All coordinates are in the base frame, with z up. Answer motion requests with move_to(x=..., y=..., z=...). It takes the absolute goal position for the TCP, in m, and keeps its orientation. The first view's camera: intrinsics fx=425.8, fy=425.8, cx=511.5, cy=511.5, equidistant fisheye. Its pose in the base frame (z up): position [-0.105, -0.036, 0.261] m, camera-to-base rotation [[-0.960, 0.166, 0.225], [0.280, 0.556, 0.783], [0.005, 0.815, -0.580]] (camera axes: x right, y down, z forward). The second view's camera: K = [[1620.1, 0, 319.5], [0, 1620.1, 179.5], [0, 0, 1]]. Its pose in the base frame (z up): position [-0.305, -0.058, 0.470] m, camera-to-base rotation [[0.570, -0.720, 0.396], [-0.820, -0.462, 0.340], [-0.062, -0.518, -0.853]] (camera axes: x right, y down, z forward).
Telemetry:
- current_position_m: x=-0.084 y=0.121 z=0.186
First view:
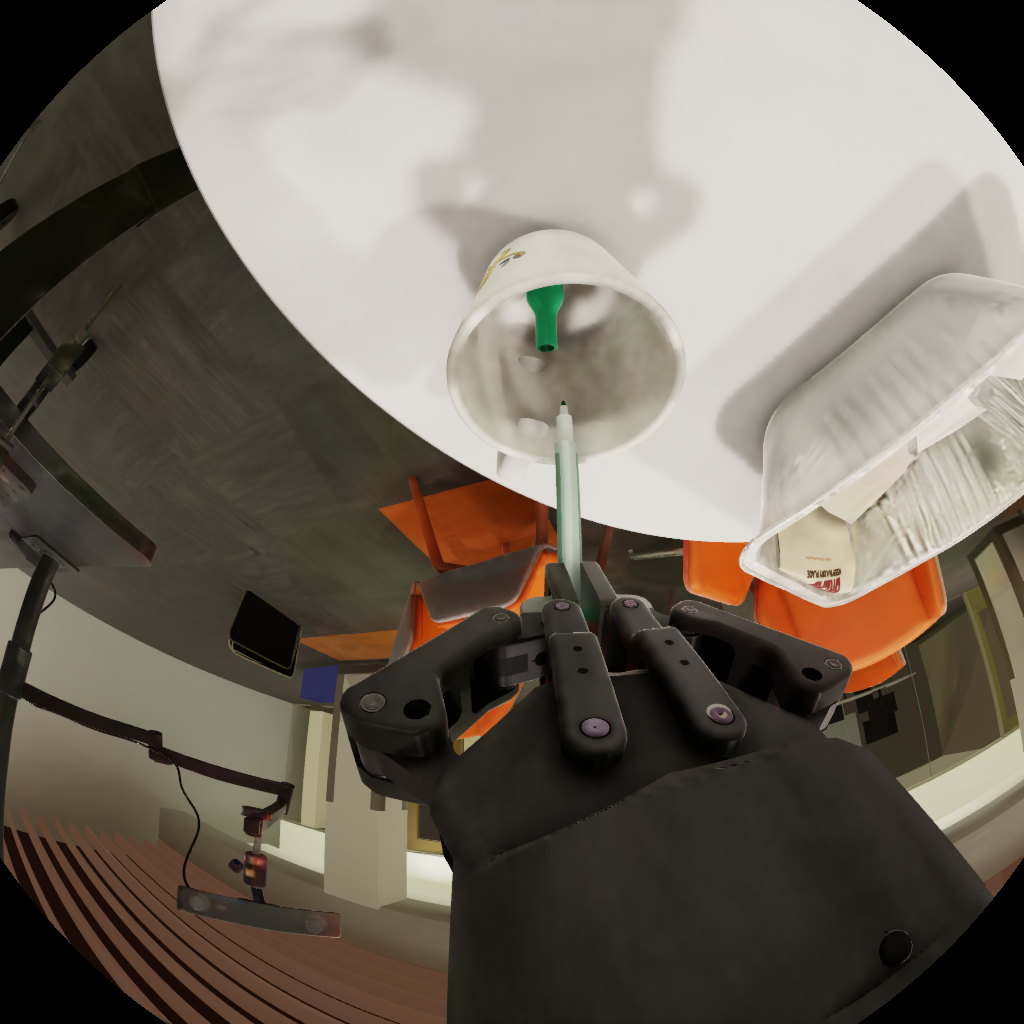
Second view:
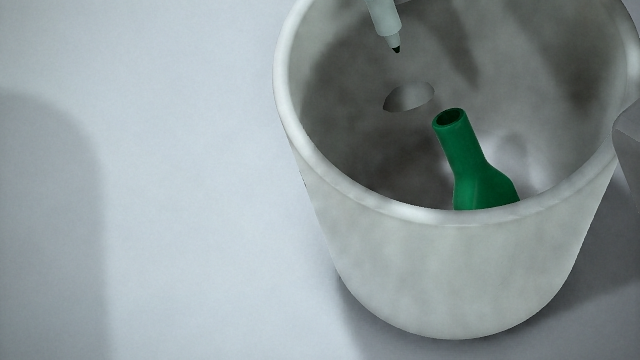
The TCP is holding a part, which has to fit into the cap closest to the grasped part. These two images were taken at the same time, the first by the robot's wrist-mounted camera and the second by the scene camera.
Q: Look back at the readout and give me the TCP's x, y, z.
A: x=-0.084 y=0.121 z=0.186
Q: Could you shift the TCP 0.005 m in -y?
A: move_to(x=-0.084, y=0.116, z=0.186)
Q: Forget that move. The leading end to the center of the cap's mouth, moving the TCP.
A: move_to(x=-0.081, y=0.106, z=0.162)
